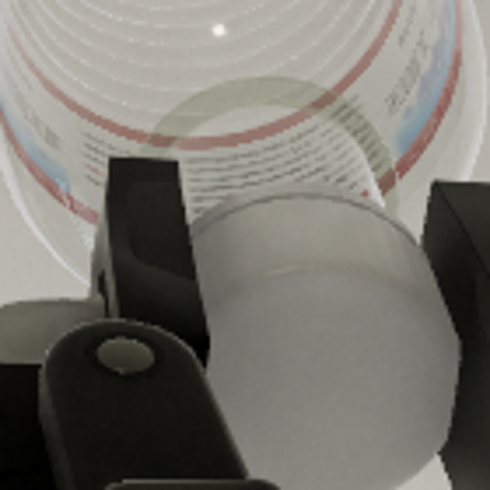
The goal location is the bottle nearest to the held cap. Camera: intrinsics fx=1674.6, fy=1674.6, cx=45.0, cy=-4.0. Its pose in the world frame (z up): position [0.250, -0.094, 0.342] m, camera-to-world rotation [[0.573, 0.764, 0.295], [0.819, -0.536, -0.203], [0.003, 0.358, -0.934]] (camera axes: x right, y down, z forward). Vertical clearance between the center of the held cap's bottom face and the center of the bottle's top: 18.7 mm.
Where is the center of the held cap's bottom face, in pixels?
(292, 310)

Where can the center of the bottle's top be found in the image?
(263, 205)

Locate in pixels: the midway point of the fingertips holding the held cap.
(290, 254)

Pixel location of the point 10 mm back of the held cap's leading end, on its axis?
(307, 366)

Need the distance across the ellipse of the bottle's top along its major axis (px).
275

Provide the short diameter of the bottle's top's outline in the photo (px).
240

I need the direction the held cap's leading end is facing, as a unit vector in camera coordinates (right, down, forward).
[-0.01, -0.34, 0.94]

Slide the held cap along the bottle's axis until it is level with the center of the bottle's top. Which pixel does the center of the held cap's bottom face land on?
(268, 219)

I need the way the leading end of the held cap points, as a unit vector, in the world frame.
[0.01, -0.01, -1.00]

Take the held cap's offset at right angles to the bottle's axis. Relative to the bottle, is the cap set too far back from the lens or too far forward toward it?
Too far back from the lens, 1.8 mm.

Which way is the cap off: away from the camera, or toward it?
away

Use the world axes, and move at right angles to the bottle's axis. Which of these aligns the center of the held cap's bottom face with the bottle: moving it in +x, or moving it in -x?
-x

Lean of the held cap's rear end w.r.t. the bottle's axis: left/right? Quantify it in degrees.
0°

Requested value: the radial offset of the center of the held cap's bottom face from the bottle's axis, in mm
1.8
